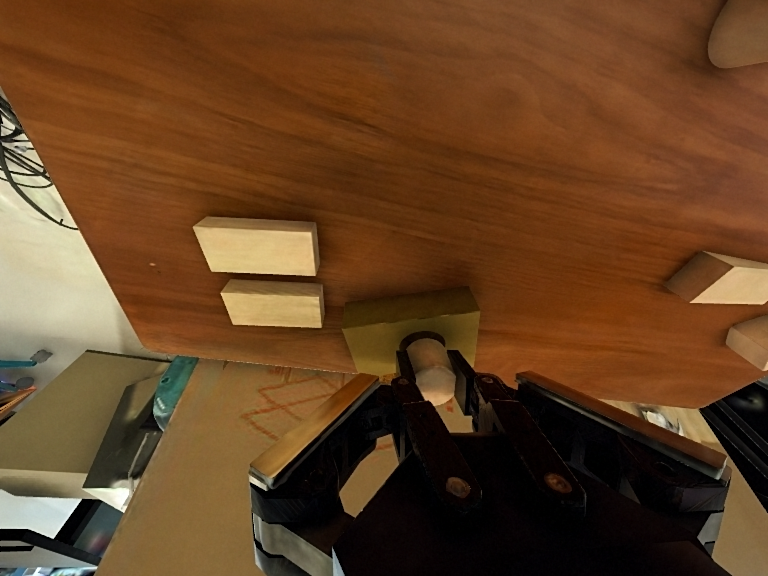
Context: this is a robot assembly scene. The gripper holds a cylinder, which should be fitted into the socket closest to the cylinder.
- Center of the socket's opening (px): [422, 346]
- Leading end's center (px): [424, 356]
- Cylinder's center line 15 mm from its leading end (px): [429, 370]
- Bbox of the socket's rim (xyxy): [399, 331, 445, 360]
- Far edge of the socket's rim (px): [424, 360]
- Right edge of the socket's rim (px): [445, 342]
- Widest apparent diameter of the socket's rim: 47 px
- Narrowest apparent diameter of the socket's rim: 29 px
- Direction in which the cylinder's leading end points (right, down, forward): [-0.03, -0.36, 0.93]
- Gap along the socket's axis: 5.7 mm
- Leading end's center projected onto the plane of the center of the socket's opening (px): [423, 349]
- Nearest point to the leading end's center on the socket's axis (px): [423, 353]
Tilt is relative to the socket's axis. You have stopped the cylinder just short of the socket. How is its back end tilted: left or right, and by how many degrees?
Right, 3°
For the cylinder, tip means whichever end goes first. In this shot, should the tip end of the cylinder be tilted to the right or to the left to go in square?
It should be tilted to the right.
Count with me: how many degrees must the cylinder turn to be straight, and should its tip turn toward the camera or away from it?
16 degrees, toward the camera.
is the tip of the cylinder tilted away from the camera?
yes
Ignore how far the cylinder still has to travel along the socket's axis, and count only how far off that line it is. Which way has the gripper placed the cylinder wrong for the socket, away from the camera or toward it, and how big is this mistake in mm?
Away from the camera, 3.2 mm.
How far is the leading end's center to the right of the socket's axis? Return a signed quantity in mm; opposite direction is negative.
0.6
